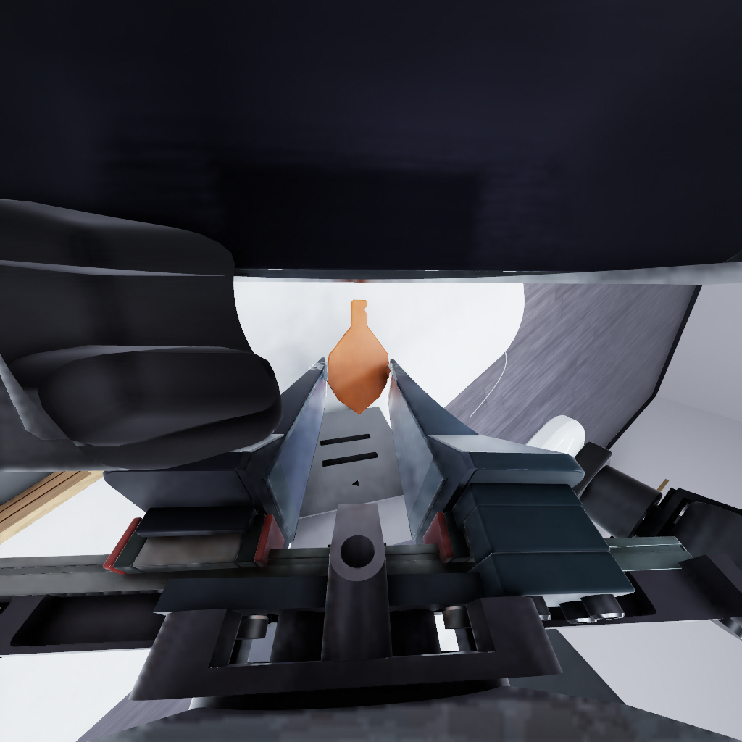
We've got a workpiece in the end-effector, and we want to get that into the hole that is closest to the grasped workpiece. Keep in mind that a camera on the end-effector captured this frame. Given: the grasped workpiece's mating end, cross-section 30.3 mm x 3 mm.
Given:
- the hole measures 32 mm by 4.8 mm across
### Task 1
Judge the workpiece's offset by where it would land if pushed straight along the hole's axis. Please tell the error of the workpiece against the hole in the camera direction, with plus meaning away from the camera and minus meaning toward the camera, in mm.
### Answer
+1.6 mm
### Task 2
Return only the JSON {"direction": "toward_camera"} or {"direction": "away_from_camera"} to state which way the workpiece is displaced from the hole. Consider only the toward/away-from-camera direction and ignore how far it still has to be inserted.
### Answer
{"direction": "away_from_camera"}
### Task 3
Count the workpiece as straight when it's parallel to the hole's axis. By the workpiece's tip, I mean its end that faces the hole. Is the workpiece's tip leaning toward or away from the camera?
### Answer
It's leaning toward the camera.
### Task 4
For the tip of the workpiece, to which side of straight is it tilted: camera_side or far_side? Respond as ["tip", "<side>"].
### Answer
["tip", "camera_side"]
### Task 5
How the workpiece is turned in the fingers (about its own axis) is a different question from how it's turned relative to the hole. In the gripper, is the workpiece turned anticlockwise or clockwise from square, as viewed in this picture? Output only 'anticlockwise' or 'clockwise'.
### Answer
anticlockwise
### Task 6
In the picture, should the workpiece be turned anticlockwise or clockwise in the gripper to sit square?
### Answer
clockwise
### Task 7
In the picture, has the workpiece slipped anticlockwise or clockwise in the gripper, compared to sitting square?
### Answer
anticlockwise
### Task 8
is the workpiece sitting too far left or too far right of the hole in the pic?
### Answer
too far right
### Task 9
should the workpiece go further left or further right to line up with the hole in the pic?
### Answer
further left
